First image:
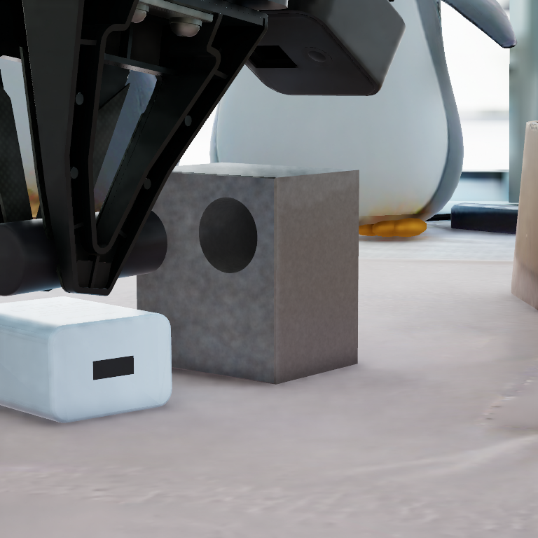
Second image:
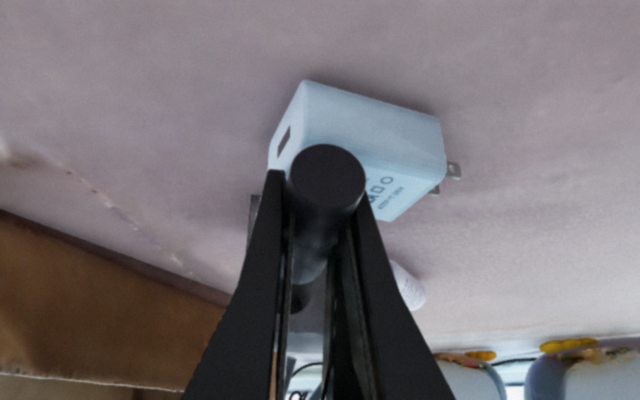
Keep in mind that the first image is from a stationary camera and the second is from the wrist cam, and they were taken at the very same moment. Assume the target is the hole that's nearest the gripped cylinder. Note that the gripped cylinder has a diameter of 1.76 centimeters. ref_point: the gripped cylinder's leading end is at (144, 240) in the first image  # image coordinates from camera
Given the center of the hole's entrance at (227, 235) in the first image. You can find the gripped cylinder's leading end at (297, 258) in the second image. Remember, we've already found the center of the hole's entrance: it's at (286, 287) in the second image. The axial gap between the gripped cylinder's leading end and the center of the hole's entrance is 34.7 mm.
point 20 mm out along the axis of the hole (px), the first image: (180, 241)
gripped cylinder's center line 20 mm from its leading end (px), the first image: (90, 247)
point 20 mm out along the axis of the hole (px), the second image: (292, 269)
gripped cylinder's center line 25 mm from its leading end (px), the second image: (310, 224)
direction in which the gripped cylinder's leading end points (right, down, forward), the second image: [-0.19, 0.49, 0.85]
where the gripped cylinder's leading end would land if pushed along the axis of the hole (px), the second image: (285, 291)
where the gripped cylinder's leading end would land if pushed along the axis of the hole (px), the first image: (228, 229)

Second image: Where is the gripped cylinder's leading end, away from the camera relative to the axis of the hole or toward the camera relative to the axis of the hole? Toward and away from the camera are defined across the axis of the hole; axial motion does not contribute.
toward

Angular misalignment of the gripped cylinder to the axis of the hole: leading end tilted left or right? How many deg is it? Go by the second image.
0°
